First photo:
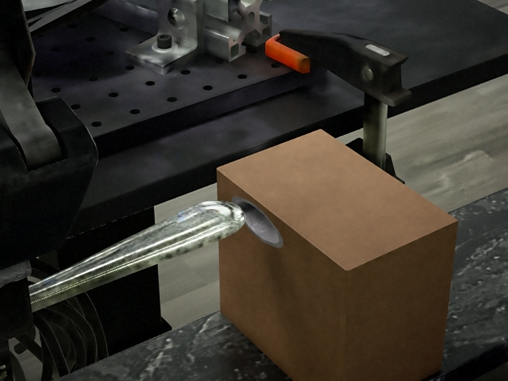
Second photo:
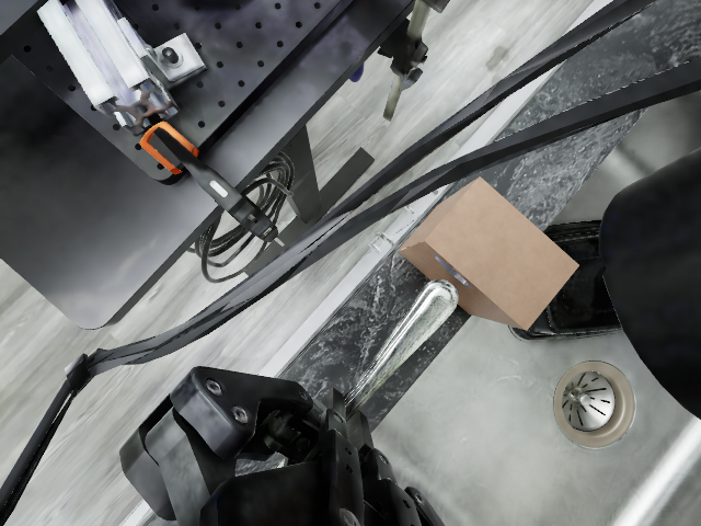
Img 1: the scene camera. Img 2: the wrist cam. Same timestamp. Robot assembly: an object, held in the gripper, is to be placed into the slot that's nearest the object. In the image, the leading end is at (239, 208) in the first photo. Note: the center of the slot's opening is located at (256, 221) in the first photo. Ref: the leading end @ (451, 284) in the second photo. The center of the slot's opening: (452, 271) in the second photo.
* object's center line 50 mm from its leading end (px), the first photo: (120, 259)
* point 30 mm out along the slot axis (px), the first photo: (188, 249)
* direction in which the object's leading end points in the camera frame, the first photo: [0.82, -0.34, 0.47]
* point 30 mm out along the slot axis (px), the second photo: (421, 308)
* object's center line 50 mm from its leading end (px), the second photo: (395, 350)
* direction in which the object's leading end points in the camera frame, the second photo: [0.66, -0.75, 0.04]
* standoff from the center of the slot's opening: 9 mm
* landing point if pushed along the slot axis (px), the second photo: (461, 273)
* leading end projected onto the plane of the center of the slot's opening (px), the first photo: (258, 201)
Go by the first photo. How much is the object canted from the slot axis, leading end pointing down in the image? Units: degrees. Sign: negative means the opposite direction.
-1
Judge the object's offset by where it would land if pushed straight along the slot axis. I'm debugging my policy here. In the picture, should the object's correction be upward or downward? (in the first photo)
Downward
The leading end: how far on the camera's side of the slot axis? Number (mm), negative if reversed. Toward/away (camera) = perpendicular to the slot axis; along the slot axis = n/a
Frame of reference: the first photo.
8
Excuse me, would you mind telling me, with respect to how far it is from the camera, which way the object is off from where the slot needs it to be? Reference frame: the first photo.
Too near the camera
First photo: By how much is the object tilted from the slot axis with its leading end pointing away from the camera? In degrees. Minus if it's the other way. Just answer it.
-1
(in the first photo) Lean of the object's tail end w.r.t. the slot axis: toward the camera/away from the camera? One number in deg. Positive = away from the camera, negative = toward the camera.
1
